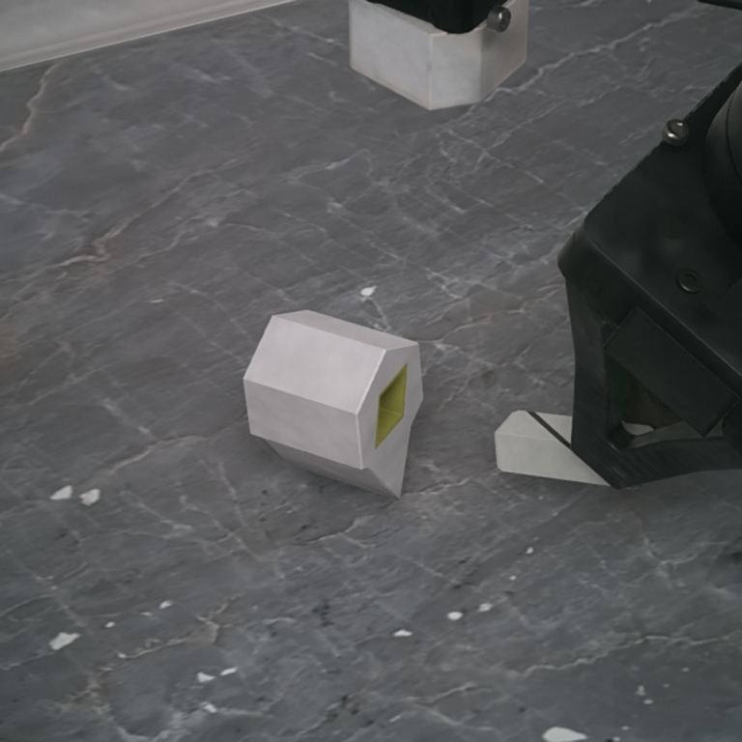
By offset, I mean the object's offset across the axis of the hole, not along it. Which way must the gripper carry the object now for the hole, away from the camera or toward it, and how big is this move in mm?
Toward the camera, 6 mm.
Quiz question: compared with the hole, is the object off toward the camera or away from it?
Away from it
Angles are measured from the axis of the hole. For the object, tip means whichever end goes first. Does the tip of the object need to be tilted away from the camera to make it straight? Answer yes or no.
no
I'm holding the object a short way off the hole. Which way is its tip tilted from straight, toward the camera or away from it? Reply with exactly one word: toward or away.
away
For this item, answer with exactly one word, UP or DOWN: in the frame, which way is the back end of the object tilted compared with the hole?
UP
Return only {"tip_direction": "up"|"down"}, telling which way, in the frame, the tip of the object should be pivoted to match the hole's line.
{"tip_direction": "up"}
